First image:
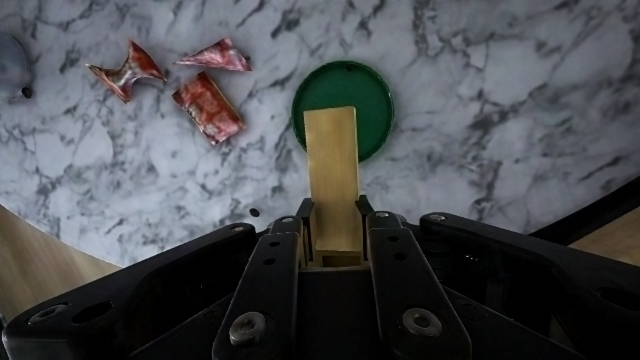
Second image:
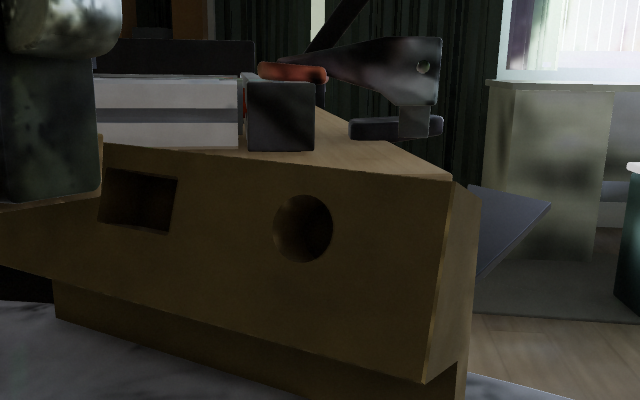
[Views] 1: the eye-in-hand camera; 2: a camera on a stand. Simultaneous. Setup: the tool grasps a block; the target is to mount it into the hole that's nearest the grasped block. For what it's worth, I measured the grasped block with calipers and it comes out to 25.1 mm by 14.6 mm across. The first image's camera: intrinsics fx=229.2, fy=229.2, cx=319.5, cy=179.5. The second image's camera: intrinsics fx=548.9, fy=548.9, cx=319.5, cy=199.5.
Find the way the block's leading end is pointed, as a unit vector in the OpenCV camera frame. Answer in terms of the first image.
[0.08, 0.98, 0.19]
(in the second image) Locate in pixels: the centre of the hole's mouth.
(135, 200)
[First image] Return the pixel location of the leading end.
(339, 244)
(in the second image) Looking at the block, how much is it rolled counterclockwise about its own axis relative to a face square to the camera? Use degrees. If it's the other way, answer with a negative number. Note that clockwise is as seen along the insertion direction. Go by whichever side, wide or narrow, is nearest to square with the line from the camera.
-13
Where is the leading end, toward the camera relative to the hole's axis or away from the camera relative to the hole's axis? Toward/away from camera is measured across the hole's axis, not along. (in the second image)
away
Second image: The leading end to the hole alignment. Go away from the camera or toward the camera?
toward
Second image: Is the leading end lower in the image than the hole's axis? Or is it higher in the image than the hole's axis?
higher
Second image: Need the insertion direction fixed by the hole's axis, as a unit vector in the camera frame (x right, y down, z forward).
[0.43, 0.11, 0.90]
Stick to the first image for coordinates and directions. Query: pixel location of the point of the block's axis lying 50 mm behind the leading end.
(333, 159)
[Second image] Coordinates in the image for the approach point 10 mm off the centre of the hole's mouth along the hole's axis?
(107, 195)
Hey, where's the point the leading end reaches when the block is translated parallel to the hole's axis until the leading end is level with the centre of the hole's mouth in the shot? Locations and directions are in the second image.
(136, 172)
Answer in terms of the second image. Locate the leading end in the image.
(65, 156)
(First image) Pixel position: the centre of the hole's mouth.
(340, 264)
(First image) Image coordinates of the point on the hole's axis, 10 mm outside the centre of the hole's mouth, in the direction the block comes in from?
(339, 252)
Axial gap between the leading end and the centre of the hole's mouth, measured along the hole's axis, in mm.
23.4 mm
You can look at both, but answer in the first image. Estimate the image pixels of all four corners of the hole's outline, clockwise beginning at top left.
(321, 255), (360, 256), (361, 274), (318, 273)
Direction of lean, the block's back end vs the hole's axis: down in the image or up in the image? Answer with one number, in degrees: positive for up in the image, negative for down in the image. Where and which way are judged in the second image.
-14
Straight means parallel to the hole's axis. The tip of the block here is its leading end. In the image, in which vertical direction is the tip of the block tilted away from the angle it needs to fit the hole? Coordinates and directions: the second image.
Up
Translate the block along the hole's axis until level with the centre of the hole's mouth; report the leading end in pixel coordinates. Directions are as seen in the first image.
(341, 273)
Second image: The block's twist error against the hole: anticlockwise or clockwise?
The twist error is clockwise.
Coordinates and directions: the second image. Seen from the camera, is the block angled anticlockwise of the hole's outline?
No
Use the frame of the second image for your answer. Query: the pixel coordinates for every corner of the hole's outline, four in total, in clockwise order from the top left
(106, 166), (178, 176), (167, 236), (96, 221)
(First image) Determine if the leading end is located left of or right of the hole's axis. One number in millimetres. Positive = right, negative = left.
+0.7
